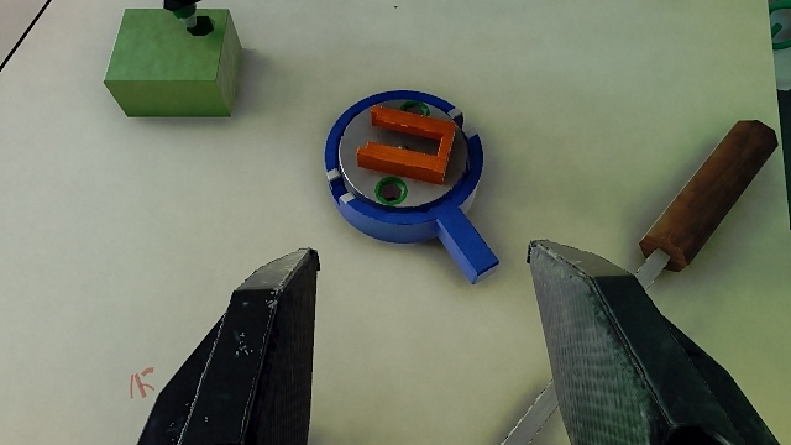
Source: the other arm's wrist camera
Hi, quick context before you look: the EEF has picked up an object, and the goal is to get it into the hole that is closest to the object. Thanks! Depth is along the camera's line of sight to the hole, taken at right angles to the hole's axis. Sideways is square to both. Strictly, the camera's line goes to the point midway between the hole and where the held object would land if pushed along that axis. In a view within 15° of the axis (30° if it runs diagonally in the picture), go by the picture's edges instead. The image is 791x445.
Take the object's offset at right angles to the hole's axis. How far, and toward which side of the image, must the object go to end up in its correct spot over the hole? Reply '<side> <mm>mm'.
right 4mm
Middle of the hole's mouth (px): (201, 25)
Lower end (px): (191, 24)
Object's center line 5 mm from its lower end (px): (187, 16)
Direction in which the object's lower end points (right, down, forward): [0.03, 0.41, 0.91]
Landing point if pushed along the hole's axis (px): (193, 29)
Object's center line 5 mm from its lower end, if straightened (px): (188, 16)
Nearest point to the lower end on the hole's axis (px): (199, 21)
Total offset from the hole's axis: 4 mm
